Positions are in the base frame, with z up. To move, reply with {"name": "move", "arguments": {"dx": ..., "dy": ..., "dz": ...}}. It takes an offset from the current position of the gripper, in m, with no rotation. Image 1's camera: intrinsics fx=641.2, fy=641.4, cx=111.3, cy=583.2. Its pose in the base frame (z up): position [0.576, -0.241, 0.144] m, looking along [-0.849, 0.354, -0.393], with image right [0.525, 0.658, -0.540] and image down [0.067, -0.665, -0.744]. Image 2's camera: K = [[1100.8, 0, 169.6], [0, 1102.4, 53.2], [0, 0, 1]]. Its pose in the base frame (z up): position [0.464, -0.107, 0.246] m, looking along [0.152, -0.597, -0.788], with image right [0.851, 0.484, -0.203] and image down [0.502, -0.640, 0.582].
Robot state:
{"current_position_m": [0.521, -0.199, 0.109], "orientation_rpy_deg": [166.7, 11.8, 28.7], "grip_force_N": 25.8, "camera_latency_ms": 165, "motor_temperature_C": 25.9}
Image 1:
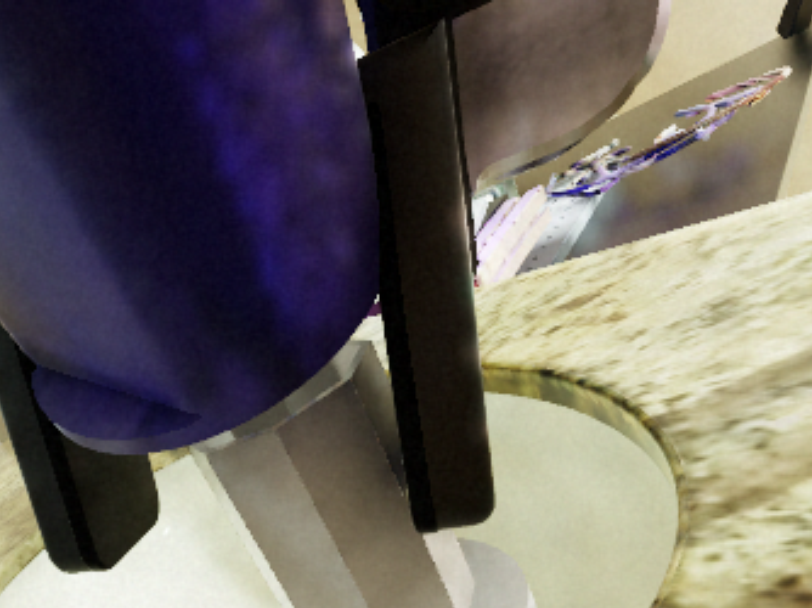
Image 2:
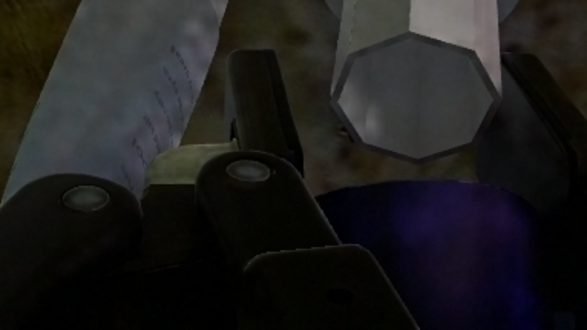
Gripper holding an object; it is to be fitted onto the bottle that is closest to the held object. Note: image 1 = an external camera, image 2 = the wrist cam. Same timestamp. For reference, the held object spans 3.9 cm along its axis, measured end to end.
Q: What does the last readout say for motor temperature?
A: 25.9 C

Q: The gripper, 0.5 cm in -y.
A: {"name": "move", "arguments": {"dx": 0.000, "dy": -0.005, "dz": 0.000}}
